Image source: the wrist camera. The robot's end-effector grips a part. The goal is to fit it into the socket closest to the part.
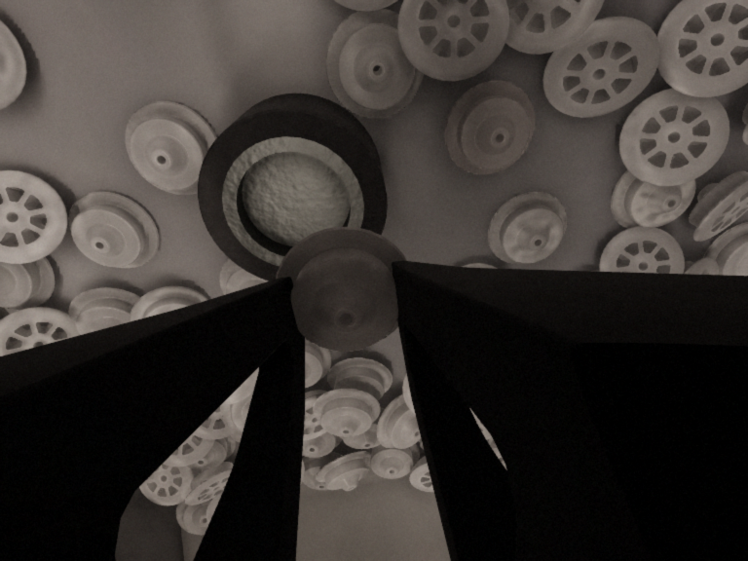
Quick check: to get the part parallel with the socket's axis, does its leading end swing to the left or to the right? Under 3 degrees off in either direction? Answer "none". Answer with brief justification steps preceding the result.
Leading end at (345, 289)
10 mm back along its center line: (345, 314)
If it were straight, that would be at (344, 319)
The difference has a component of 0.5 px to the right
At about 5.34 px/mm, that's 0.5 / 5.34 = 0.1 mm
Its tail end leans asin(0.1 / 10) = 1° that way, so its leading end points to the left
Answer: none
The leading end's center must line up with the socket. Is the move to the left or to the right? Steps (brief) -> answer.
Leading end at (345, 289), socket at (294, 208)
Gap along the axis ≈ 36.9 mm
Pushed straight in, it lands at (346, 217)
Its miss has a component of 53.6 px to the right
Scale that way ≈ 3.62 px/mm
Offset = 53.6 / 3.62 = 14.8 mm
Answer: Left
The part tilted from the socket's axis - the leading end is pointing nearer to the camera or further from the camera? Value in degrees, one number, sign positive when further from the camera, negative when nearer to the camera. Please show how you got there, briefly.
Leading end at (345, 289)
10 mm back along its center line: (345, 314)
If it were straight, that would be at (344, 319)
The difference has a component of 4.1 px nearer to the camera
At about 4.34 px/mm, that's 4.1 / 4.34 = 0.9 mm
Its tail end leans asin(0.9 / 10) = 5° that way, so its leading end points further from the camera
Answer: 5
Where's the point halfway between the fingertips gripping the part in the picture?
(346, 298)
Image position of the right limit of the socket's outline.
(349, 218)
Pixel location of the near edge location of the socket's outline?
(300, 152)
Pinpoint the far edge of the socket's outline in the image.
(288, 257)
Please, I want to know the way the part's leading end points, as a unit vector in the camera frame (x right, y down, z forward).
[-0.07, -0.45, 0.89]
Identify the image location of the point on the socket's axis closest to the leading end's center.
(273, 278)
